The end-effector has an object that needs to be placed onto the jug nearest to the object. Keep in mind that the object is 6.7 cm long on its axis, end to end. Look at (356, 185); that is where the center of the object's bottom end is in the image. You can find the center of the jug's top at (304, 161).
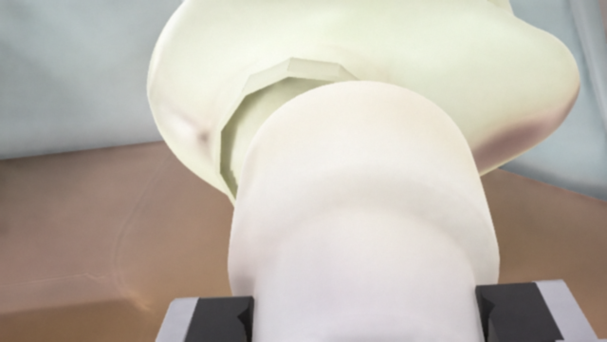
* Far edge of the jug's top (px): (302, 240)
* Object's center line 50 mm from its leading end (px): (365, 333)
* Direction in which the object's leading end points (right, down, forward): [0.04, -0.52, 0.85]
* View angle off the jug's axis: 25°
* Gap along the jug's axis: 15.6 mm
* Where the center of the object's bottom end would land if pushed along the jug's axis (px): (355, 159)

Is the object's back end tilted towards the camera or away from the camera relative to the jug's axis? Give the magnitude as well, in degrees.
Away, 6°

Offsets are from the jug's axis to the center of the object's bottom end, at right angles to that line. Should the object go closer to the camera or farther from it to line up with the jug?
Farther

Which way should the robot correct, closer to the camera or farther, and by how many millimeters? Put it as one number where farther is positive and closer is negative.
+1.2 mm
